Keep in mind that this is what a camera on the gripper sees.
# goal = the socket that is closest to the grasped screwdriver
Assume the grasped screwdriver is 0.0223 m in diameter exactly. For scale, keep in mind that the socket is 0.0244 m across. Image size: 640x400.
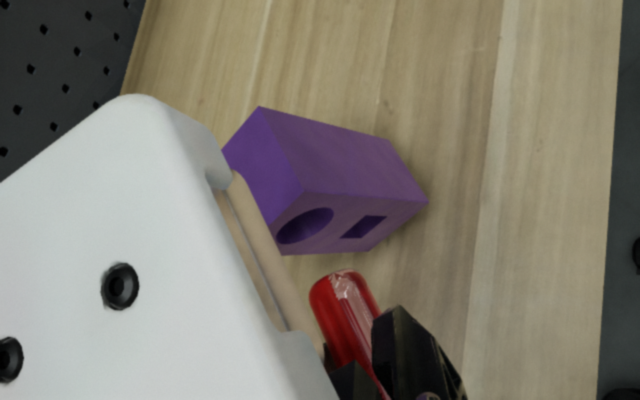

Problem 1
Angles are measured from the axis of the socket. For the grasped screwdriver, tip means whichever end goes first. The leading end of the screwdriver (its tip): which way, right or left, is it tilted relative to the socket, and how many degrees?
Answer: Right, 3°

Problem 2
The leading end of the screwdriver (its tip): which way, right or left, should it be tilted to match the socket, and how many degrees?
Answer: Left, 3°
